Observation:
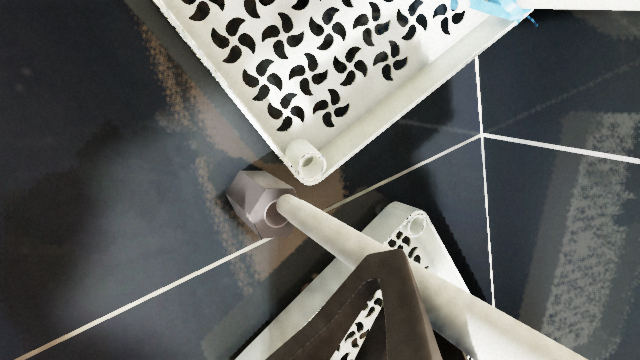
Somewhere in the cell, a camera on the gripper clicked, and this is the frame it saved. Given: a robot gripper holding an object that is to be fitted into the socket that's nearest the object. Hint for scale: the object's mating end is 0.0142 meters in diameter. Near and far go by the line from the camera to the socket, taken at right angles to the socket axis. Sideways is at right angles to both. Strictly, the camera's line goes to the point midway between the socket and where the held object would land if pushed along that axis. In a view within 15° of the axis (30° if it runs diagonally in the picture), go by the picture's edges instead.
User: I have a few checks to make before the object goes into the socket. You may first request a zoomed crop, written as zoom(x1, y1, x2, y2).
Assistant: zoom(240, 160, 340, 260)
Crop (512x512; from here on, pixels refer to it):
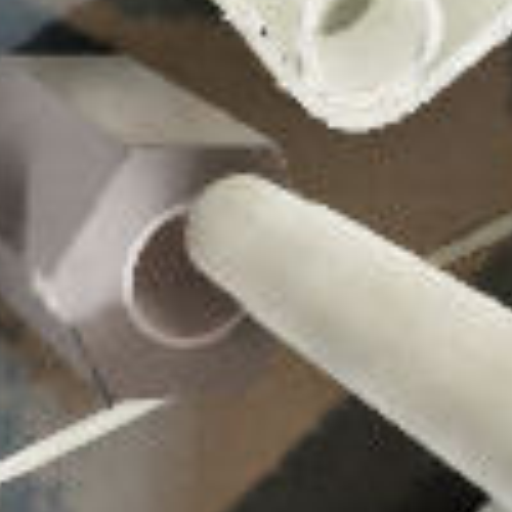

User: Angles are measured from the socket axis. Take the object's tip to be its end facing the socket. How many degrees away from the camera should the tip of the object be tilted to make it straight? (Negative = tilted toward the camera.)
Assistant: -4°

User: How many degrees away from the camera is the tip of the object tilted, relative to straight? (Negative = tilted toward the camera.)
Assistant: 4°

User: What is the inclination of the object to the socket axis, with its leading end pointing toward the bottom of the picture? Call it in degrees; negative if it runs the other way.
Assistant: 1

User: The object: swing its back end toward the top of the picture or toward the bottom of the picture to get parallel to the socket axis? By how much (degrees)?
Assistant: down, 1°
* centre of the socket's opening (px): [194, 274]
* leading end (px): [235, 226]
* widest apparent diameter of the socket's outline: 137 px
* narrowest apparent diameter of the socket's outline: 116 px
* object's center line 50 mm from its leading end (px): [437, 358]
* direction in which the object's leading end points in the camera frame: [-0.45, -0.19, 0.87]
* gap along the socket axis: 1 mm
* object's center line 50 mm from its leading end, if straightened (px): [457, 380]
